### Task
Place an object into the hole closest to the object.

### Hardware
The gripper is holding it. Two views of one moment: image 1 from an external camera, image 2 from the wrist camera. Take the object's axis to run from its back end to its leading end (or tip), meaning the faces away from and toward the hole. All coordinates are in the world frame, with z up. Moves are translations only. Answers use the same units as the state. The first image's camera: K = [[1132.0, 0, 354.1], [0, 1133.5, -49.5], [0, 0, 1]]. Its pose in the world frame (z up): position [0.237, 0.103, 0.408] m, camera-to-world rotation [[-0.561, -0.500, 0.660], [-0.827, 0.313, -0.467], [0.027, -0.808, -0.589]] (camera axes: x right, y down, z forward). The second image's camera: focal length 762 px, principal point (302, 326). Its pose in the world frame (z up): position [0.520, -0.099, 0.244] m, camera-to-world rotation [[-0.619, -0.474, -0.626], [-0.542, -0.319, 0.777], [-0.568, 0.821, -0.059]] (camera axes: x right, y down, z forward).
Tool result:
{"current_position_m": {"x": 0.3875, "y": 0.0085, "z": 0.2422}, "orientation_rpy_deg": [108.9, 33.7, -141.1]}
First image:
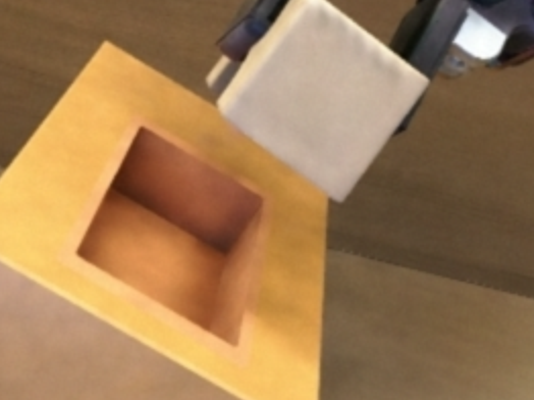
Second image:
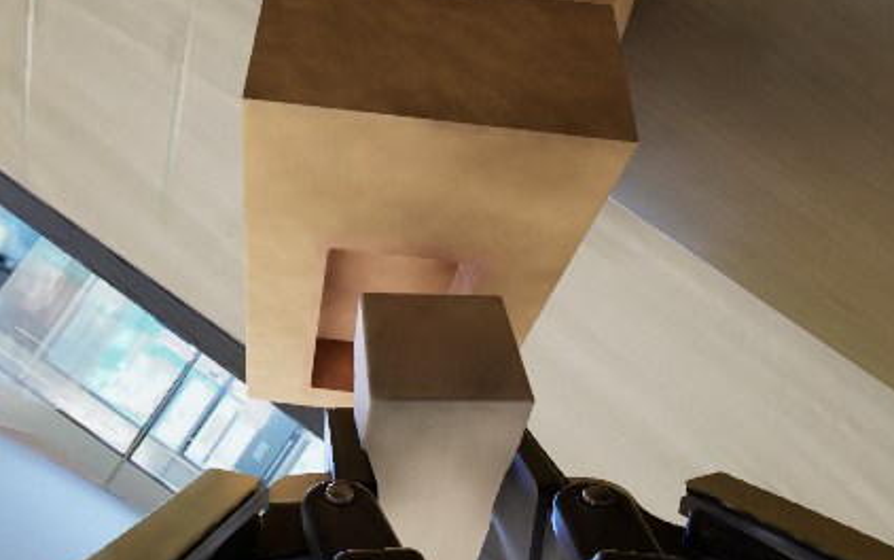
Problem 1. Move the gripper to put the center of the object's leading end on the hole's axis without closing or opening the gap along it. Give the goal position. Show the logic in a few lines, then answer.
Now at {"x": 0.3875, "y": 0.0085, "z": 0.2422}
Move by {"x": -0.0038, "y": 0.0085, "z": 0.0069}
x: 0.3875 - 0.0038 = 0.3837
y: 0.0085 + 0.0085 = 0.0170
z: 0.2422 + 0.0069 = 0.2491
Answer: {"x": 0.3837, "y": 0.0170, "z": 0.2491}
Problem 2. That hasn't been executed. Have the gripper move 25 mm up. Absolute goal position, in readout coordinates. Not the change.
{"x": 0.3875, "y": 0.0085, "z": 0.2672}
